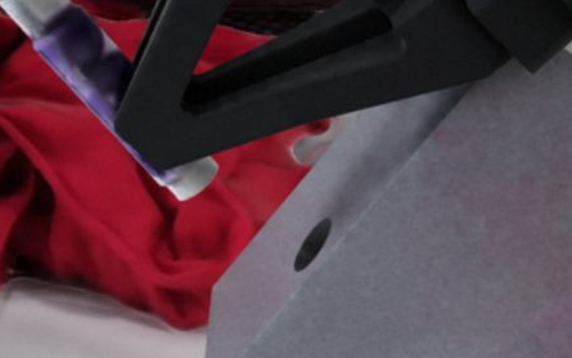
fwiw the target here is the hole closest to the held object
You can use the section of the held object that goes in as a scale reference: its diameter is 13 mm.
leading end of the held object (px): (198, 182)
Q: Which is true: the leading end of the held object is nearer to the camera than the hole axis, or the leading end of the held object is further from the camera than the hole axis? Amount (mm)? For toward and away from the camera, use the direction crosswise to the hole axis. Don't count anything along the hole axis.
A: further, 0.3 mm
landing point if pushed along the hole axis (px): (307, 252)
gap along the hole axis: 29.3 mm
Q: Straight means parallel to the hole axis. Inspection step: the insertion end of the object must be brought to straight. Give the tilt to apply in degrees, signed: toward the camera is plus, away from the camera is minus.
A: 7°
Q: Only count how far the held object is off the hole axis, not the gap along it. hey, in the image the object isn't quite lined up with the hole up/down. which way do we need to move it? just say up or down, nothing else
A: up
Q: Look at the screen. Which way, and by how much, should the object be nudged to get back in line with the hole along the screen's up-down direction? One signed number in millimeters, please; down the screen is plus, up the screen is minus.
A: -2.1 mm
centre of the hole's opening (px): (312, 244)
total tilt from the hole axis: 16°
